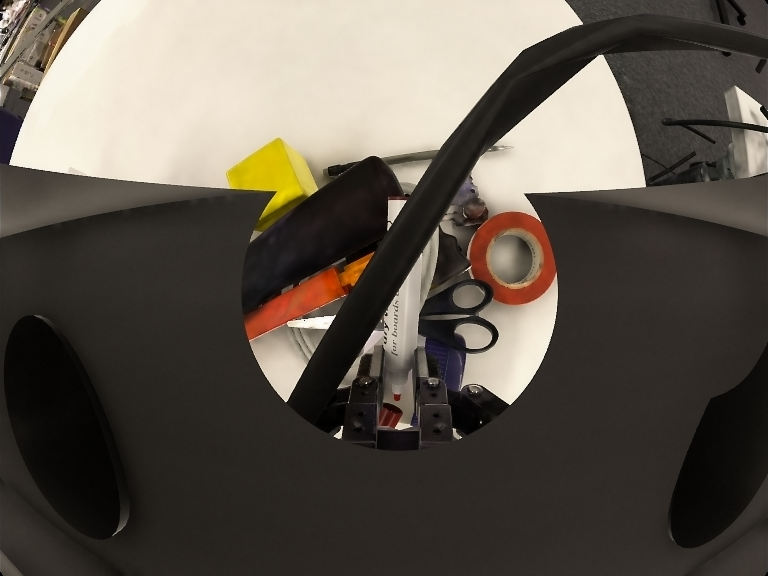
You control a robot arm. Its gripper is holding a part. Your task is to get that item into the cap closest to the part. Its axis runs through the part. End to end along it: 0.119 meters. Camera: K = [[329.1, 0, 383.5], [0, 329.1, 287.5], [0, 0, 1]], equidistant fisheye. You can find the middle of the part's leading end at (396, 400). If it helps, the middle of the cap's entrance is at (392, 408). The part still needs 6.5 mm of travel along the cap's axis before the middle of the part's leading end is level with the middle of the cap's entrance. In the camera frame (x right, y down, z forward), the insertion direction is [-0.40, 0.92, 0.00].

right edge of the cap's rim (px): (401, 412)
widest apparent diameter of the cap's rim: 20 px
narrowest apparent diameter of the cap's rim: 6 px
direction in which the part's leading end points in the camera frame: [-0.03, 0.97, 0.23]
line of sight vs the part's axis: 57°
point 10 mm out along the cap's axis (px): (399, 394)
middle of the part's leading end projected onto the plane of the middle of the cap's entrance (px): (392, 409)
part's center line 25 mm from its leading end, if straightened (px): (413, 364)
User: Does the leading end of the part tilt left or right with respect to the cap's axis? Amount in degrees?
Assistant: 18° right
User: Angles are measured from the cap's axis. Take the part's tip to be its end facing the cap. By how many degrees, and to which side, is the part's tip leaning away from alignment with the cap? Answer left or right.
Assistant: 18 degrees, right
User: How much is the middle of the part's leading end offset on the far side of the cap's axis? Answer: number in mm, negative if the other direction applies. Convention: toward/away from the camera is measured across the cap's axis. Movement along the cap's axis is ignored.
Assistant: -1.9
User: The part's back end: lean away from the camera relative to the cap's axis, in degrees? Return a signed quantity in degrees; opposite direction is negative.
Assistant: -18
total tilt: 25°
